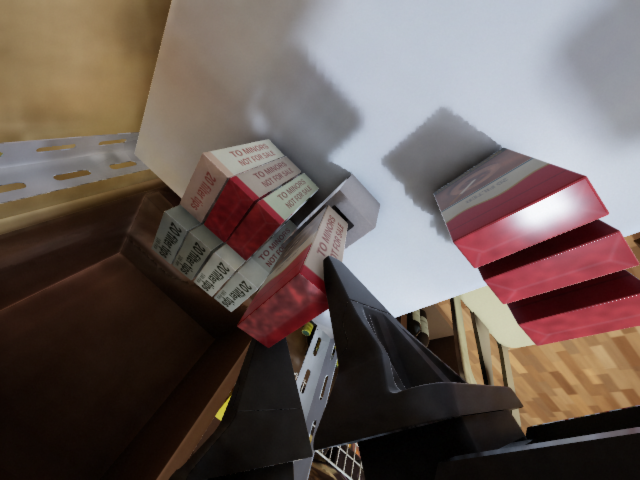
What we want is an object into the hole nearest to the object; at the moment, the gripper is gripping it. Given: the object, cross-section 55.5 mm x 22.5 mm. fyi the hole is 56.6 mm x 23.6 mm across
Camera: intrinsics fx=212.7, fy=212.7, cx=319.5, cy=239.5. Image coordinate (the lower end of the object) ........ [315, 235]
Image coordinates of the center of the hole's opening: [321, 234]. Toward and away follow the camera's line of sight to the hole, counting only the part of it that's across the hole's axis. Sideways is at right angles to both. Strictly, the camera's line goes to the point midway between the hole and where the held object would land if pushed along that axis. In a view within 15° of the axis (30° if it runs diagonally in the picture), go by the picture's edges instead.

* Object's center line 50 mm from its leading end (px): [300, 270]
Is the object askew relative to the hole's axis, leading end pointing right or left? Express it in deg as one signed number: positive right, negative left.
-6
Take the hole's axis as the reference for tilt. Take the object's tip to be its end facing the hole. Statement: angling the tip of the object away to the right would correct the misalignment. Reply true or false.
true
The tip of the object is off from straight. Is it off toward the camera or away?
away
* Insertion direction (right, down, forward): [0.31, -0.49, 0.81]
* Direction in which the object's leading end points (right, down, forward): [0.17, -0.47, 0.86]
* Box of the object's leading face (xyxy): [286, 204, 348, 261]
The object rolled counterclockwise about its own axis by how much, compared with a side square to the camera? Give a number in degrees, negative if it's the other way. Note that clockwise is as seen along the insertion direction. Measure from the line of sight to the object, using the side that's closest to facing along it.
-22
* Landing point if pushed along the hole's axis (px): [318, 231]
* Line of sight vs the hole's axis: 34°
